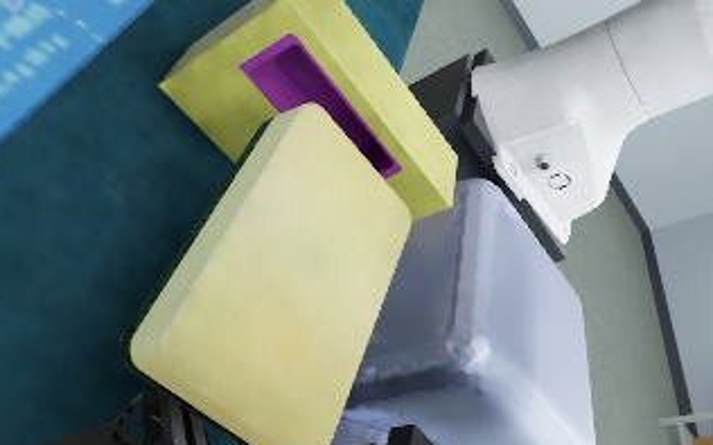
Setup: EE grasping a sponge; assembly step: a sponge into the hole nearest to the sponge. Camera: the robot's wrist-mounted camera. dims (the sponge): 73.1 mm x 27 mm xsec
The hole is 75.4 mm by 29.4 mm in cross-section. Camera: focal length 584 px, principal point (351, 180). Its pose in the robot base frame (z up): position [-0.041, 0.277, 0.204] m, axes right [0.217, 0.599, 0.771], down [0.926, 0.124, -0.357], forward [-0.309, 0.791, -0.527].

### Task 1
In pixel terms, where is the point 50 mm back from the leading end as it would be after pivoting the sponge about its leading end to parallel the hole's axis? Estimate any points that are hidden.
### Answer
(315, 252)
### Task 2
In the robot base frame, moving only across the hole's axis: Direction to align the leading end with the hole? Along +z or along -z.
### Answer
-z
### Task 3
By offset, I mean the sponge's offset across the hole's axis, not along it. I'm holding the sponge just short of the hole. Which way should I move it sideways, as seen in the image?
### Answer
Left.
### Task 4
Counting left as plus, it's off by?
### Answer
-15.5 mm
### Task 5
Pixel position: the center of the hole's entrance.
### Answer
(324, 120)
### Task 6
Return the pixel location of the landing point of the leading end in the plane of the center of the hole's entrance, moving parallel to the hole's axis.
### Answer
(358, 124)
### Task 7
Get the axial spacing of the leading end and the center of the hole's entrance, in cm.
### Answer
2.94 cm
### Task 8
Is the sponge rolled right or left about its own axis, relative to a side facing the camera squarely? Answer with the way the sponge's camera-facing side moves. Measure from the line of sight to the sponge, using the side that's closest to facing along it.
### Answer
Right
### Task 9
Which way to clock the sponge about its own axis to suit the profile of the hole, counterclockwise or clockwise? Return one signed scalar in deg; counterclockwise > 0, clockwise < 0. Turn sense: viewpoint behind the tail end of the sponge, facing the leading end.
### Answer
0
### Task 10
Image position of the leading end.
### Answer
(345, 165)
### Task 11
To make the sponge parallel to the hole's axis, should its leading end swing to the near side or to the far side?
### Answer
Far side
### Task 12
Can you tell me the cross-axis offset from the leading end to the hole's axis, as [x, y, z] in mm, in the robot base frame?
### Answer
[-6.3, -8.0, -12.6]
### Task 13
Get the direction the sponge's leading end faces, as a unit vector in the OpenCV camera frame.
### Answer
[0.35, -0.73, 0.59]
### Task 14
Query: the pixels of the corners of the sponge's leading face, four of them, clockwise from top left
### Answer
(273, 117), (318, 99), (412, 210), (367, 219)
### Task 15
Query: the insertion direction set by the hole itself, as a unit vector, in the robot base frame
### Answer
[-0.78, 0.62, 0.00]
